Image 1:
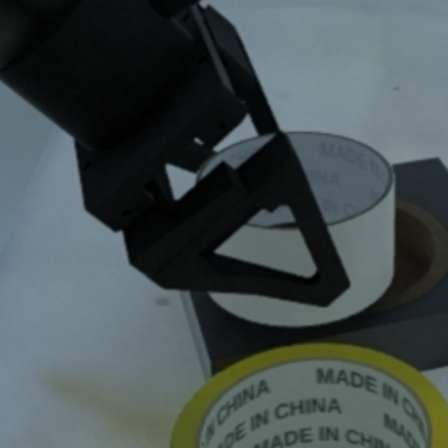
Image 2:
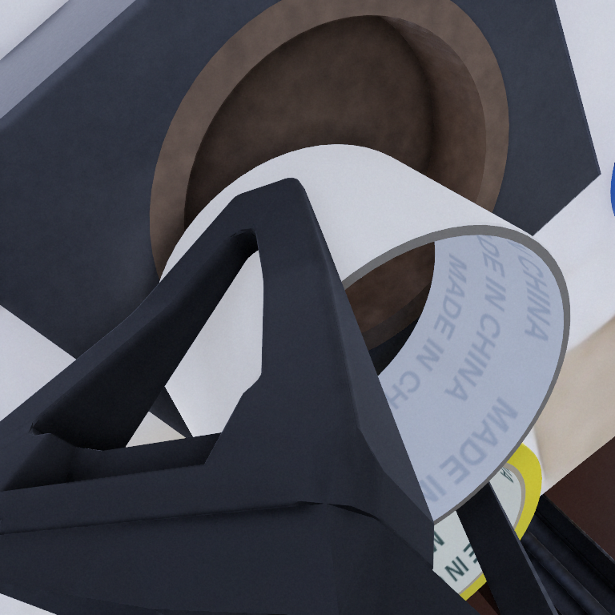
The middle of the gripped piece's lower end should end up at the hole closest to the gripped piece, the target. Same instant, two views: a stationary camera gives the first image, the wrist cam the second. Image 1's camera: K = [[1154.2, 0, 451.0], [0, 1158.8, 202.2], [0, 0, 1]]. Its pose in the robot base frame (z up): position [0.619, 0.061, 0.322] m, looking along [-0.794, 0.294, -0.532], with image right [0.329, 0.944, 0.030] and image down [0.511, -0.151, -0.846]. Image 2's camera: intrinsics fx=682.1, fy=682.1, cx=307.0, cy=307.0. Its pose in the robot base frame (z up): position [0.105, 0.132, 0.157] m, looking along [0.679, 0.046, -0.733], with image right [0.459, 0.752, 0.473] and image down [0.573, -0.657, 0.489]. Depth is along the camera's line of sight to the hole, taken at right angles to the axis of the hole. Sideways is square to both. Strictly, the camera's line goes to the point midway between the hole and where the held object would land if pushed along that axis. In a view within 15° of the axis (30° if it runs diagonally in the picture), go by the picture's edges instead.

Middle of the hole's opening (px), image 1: [343, 248]
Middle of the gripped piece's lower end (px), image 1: [299, 269]
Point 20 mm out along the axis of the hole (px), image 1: [342, 210]
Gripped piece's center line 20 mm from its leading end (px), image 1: [297, 229]
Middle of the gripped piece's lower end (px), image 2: [310, 303]
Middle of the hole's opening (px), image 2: [349, 200]
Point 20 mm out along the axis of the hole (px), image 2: [397, 235]
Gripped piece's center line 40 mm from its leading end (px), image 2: [402, 396]
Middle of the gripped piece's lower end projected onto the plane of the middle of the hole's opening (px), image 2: [304, 297]
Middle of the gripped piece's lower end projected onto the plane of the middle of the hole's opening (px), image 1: [299, 274]
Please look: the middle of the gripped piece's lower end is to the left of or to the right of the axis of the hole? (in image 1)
Left
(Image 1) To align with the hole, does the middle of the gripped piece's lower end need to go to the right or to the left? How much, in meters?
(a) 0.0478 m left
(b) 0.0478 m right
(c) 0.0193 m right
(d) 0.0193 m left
c
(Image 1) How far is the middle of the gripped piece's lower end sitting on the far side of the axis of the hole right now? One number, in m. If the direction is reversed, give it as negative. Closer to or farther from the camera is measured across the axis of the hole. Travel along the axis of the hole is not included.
-0.0187
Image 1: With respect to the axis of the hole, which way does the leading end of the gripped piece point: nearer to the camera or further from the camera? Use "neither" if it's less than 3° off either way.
neither
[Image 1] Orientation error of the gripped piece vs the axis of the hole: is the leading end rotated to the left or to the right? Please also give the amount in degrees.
Left, 0.1°
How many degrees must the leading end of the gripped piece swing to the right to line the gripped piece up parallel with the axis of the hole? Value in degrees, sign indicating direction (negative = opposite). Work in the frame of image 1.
0.1
